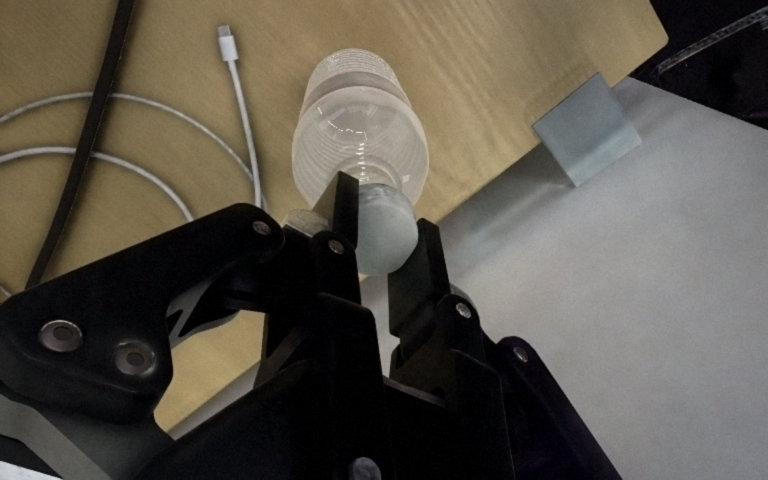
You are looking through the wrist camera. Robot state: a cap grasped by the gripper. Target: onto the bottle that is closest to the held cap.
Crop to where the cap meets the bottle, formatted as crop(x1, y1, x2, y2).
crop(250, 70, 470, 290)
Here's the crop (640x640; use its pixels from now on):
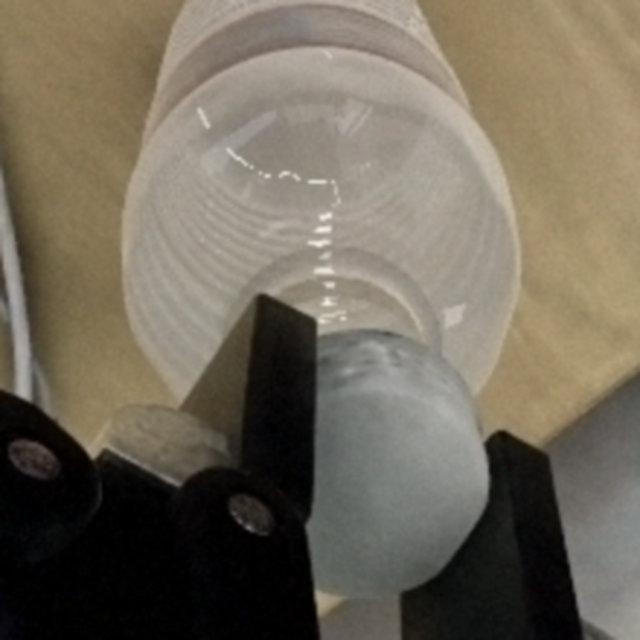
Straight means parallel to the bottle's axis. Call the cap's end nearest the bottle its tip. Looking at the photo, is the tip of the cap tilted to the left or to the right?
To the left.
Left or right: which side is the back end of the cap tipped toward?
Right
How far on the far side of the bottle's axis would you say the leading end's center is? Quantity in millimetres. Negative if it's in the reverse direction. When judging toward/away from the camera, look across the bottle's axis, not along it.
-4.5
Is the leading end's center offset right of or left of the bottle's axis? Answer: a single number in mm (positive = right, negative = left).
+1.7
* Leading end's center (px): [356, 447]
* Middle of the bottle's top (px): [332, 365]
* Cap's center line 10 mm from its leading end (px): [366, 486]
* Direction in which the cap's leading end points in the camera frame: [-0.13, -0.45, 0.89]
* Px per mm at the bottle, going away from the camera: 6.8
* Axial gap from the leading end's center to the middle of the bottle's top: 34.9 mm
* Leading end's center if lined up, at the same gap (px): [345, 484]
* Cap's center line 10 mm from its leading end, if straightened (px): [361, 489]
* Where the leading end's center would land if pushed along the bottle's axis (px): [341, 332]
